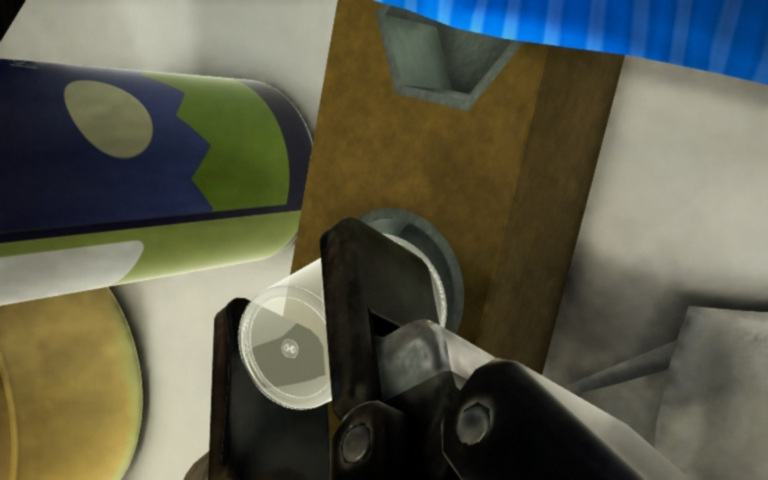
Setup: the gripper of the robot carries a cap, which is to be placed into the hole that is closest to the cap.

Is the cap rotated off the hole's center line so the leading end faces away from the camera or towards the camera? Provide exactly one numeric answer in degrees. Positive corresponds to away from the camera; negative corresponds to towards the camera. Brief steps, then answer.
If it were straight, the cap would be seen about 36° from end-on
It's seen about 31° from end-on
Its tail end leans 36 - 31 = 5° towards the camera, so its leading end points away from the camera
So: 5

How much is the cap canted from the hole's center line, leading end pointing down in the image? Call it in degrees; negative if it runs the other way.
-6

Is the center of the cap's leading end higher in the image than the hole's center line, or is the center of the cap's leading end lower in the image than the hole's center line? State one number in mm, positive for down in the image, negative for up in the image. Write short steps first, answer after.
Leading end at [382, 301], hole at [392, 289]
Gap along the axis ≈ 4.7 mm
Pushed straight in, it lands at [396, 298]
Its miss has a component of 9.6 px down in the image
Scale that way ≈ 4.98 px/mm
Offset = 9.6 / 4.98 = 1.9 mm
So: 1.9

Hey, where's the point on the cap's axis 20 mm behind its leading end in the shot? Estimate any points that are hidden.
[330, 328]

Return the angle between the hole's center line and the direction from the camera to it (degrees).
35

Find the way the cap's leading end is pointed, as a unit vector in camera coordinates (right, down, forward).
[0.46, -0.16, 0.87]

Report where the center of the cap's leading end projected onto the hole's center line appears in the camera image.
[378, 292]
